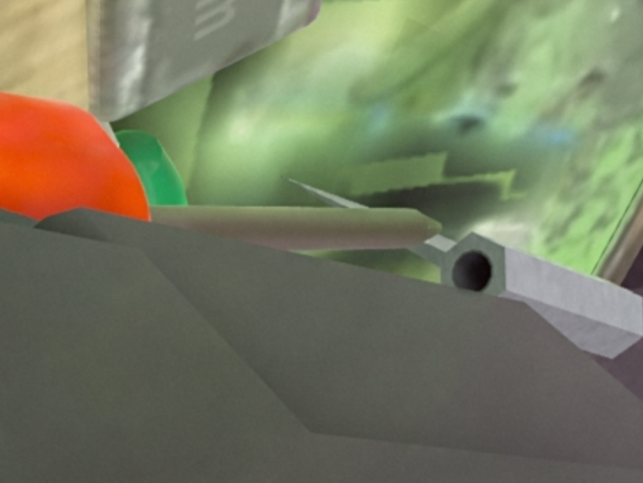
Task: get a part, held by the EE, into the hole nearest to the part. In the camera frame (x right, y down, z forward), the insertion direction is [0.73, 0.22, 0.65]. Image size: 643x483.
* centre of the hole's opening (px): (472, 272)
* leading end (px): (436, 228)
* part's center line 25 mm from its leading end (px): (360, 229)
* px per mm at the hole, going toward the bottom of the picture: 6.2
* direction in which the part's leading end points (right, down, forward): [0.64, 0.01, 0.77]
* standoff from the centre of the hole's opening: 11.0 mm
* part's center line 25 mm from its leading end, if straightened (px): (340, 193)
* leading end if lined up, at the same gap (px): (433, 259)
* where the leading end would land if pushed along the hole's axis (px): (475, 242)
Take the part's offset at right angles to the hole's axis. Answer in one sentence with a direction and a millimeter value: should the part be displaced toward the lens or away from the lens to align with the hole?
It should be displaced 1.5 mm toward the lens.
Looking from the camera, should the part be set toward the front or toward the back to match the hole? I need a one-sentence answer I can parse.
It should be set toward the front.
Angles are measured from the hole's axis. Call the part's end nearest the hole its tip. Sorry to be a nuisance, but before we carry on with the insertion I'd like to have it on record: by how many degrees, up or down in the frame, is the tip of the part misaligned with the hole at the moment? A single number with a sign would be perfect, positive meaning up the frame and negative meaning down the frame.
+9°
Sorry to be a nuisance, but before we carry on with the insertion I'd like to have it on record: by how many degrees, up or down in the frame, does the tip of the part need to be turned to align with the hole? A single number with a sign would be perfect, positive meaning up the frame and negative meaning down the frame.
-9°
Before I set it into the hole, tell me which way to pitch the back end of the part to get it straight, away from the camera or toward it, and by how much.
Away from the camera by 12°
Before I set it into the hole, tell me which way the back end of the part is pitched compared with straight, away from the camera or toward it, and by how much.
Toward the camera by 12°
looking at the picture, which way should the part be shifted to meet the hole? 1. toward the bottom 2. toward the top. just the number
1
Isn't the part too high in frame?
Yes
